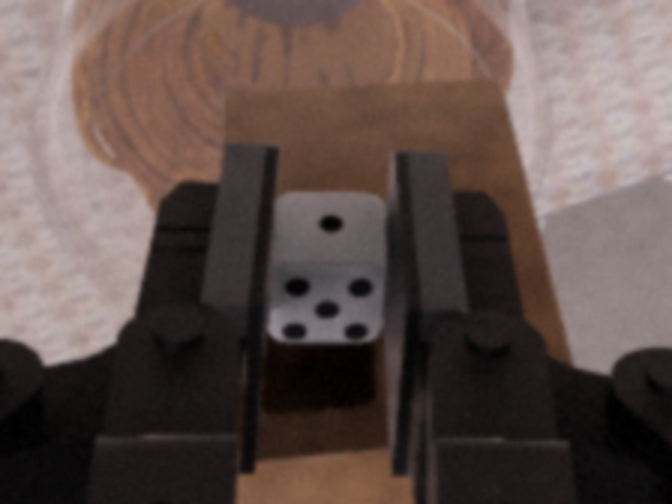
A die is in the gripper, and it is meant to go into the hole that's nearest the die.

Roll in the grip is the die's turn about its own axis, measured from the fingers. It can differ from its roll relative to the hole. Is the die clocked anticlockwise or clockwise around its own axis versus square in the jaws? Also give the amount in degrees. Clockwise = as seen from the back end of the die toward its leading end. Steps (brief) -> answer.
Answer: Across its leading end, its midline runs from (269, 308) to (378, 309)
Square in the fingers, that would run from (269, 307) to (378, 309)
So it's rolled about 1° anticlockwise
=> 1° anticlockwise
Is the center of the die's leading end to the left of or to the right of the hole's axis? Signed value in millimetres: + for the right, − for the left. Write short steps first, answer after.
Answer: Leading end at (324, 308), hole at (316, 365)
Gap along the axis ≈ 6.8 mm
Pushed straight in, it lands at (325, 346)
Its miss has a component of 9.4 px to the right
Scale that way ≈ 7.53 px/mm
Offset = 9.4 / 7.53 = 1.2 mm
=> +1.2
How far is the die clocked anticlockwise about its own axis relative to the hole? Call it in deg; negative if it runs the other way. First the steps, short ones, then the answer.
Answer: Across its leading end, its midline runs from (269, 308) to (378, 309)
Matched to the hole, that would run from (269, 310) to (378, 307)
So it's rolled about 3° clockwise
=> -3
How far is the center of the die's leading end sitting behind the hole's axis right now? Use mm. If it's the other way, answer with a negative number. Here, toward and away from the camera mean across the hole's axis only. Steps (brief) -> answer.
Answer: Leading end at (324, 308), hole at (316, 365)
Gap along the axis ≈ 6.8 mm
Pushed straight in, it lands at (325, 346)
Its miss has a component of 17.9 px away from the viewer
Scale that way ≈ 5.35 px/mm
Offset = 17.9 / 5.35 = 3.3 mm
=> +3.3
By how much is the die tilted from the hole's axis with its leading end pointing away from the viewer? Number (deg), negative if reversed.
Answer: +4
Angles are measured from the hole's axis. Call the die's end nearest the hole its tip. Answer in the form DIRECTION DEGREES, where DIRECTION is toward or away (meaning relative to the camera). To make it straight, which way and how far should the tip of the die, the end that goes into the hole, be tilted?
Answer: toward 4
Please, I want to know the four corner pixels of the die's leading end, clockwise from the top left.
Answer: (271, 268), (377, 270), (379, 350), (267, 350)
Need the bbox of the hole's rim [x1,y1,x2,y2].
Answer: [254, 318, 381, 415]
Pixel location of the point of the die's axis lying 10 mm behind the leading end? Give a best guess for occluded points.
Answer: (328, 253)
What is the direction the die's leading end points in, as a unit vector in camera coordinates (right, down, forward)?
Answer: [-0.14, 0.84, 0.52]
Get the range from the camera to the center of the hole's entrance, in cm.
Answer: 22.5 cm
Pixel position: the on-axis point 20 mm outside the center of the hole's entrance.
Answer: (313, 249)
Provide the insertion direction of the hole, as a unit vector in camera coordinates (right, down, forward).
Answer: [-0.06, 0.88, 0.48]
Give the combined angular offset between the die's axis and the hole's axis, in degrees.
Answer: 5
